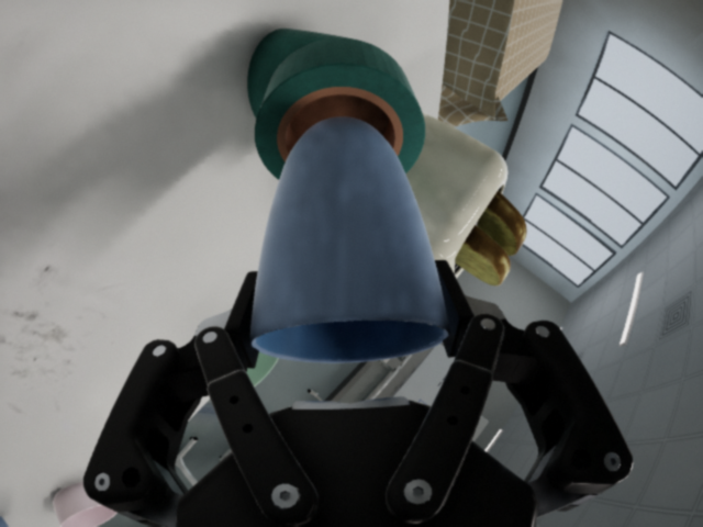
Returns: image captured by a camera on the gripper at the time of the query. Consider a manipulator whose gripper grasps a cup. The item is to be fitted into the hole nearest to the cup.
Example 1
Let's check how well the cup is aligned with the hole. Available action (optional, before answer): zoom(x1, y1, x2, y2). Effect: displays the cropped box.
zoom(120, 0, 550, 430)
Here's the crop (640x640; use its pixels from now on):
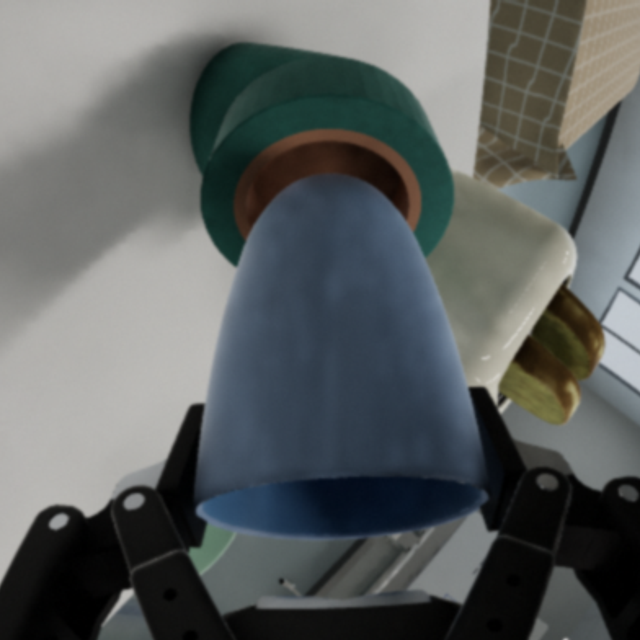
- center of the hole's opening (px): (327, 211)
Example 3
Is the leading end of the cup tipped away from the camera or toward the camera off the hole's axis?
toward
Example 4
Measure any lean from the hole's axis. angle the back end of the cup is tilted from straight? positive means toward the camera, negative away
-3°
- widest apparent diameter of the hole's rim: 163 px
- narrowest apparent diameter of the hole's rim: 128 px
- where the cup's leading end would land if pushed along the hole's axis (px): (328, 213)
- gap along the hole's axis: 5.4 mm
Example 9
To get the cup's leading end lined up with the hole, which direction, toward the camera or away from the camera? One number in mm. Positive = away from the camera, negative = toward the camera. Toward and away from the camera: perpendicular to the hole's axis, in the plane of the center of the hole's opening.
-0.9
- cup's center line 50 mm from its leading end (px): (333, 326)
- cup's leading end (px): (329, 221)
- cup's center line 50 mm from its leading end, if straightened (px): (333, 321)
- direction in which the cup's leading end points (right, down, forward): [-0.05, -0.89, 0.46]
